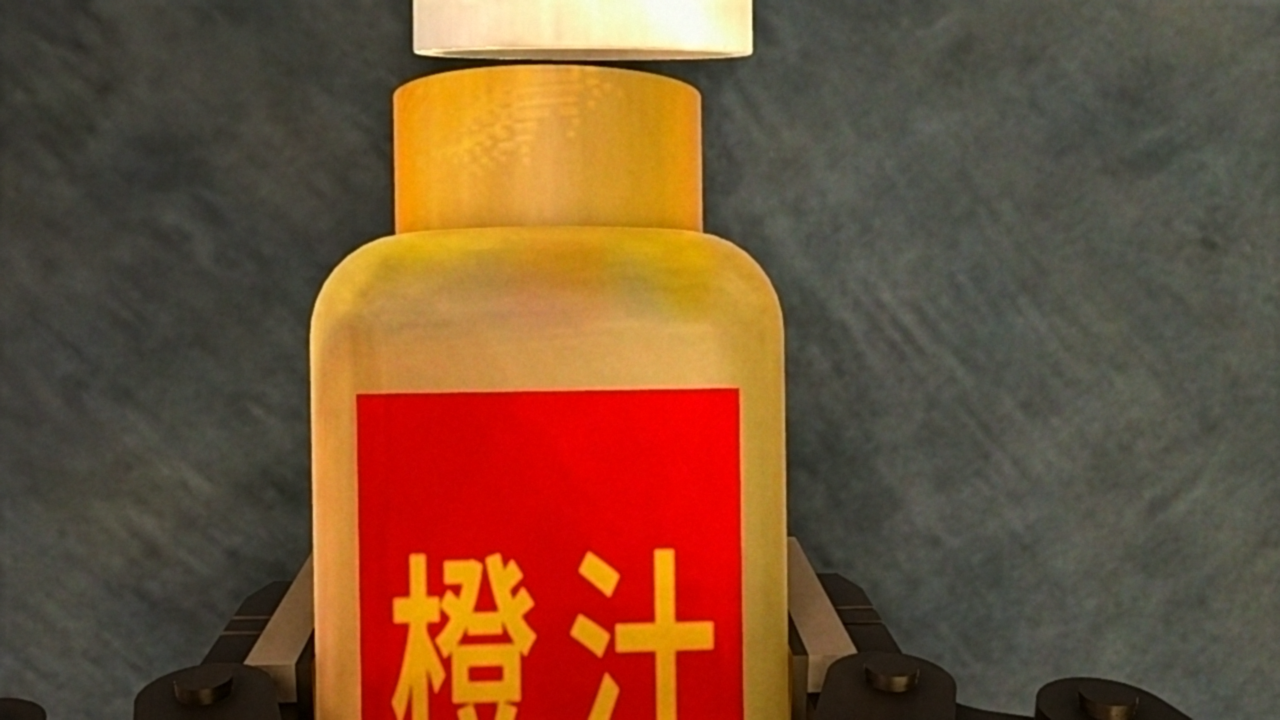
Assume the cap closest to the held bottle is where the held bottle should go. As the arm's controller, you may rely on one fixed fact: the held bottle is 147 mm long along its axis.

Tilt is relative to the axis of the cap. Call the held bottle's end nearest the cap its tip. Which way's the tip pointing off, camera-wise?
Away from the camera.
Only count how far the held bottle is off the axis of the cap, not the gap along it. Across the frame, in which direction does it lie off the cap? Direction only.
left
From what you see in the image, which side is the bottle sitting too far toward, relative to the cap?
The left
